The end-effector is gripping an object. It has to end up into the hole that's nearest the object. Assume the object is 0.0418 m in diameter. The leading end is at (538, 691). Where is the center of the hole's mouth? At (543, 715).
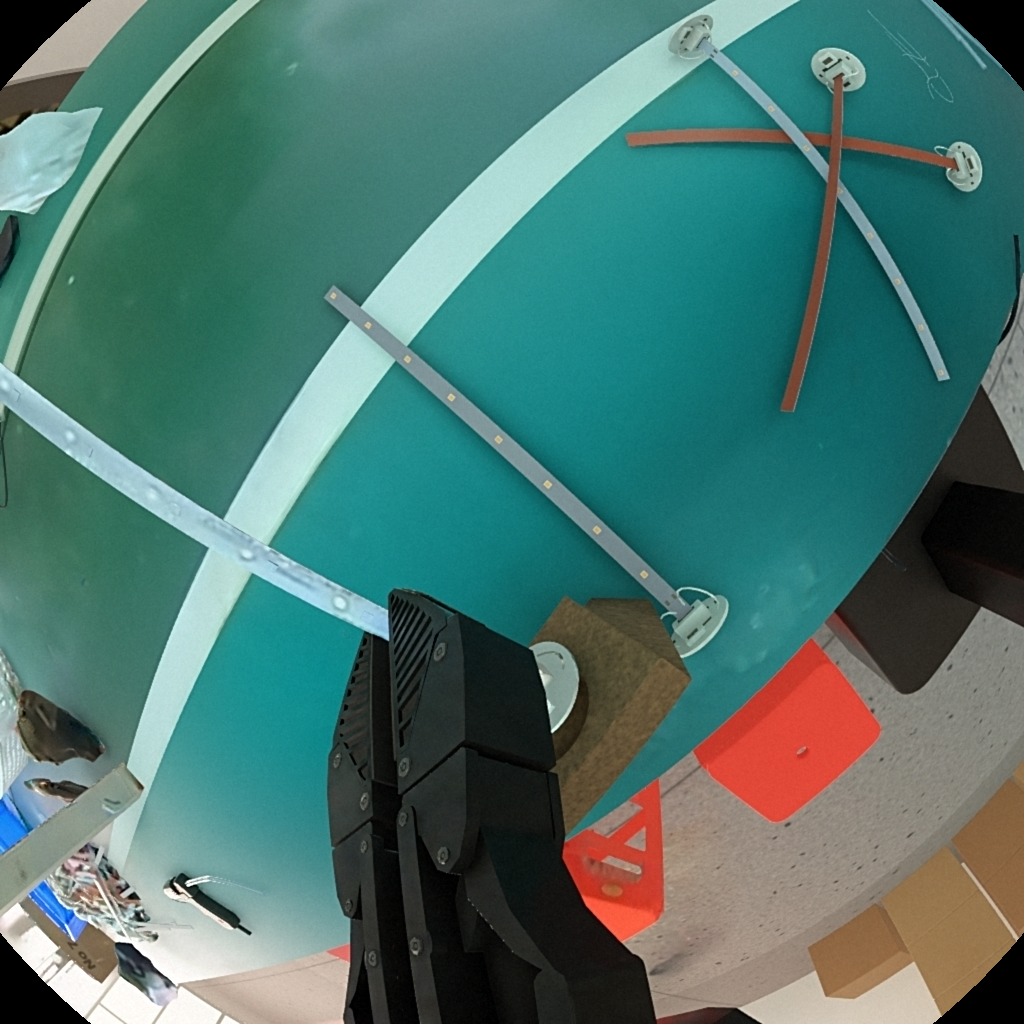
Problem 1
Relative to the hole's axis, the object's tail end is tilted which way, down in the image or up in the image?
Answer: down

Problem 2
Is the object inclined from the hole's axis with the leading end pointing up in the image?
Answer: yes

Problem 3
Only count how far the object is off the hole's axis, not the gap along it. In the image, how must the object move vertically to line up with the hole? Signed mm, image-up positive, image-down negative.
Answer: -7.9 mm

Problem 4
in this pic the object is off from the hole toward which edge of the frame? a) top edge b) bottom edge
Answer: a

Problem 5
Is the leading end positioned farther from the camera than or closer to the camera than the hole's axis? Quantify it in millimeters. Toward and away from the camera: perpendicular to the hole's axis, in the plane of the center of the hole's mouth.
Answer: 0.3 mm farther

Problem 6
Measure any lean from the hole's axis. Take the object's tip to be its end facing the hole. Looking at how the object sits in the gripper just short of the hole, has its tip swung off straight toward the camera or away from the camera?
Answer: Its tip has swung 4.2° away from the camera.

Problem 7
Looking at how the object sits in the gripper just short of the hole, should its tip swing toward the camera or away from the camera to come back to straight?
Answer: Its tip should swing 4.2° toward the camera.
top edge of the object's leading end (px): (559, 644)
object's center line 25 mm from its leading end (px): (492, 672)
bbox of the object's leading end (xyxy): [502, 643, 579, 740]
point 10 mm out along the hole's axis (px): (526, 707)
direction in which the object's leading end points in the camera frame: [0.71, 0.51, 0.48]
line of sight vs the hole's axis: 49.5°
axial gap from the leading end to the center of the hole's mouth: 8.3 mm
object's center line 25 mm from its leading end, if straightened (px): (492, 666)
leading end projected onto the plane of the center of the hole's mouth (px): (552, 698)
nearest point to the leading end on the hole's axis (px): (529, 708)
